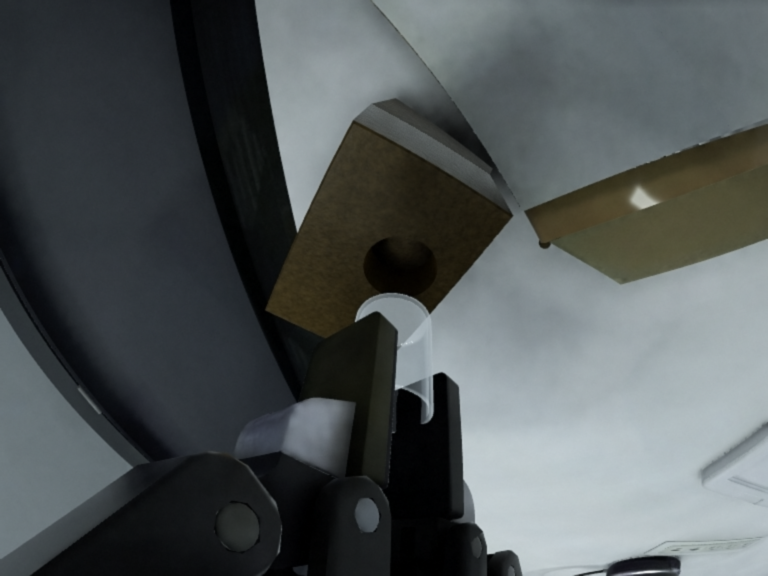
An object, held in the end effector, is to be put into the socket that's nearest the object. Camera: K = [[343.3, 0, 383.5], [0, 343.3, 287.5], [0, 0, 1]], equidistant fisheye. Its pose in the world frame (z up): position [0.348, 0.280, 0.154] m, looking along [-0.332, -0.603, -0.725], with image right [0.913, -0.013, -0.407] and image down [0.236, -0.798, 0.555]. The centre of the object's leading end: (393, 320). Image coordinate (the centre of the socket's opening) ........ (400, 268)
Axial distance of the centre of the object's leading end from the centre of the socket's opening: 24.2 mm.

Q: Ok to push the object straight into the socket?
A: No. Shift the object 2 mm closer to the camera. Then guide it straight in.

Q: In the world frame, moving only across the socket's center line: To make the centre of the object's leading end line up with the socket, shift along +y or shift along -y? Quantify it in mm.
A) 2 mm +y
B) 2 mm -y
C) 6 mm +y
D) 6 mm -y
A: A

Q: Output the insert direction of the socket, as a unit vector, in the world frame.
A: [-0.32, 0.00, -0.95]

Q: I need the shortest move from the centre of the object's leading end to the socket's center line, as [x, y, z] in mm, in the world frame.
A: [0.6, 2.1, -0.2]

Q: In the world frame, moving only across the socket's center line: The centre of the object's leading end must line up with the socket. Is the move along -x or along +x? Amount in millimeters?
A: +x, 1 mm

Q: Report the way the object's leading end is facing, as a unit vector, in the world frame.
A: [-0.32, 0.01, -0.95]

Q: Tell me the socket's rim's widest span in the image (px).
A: 74 px

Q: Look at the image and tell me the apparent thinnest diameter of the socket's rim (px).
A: 61 px

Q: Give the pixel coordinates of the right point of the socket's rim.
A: (437, 272)

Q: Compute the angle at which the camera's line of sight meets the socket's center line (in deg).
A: 34.0 deg

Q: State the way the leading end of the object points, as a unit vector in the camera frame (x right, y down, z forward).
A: [0.09, -0.61, 0.78]

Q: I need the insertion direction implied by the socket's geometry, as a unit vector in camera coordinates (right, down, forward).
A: [0.09, -0.60, 0.79]

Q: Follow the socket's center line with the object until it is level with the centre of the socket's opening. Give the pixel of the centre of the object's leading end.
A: (398, 273)
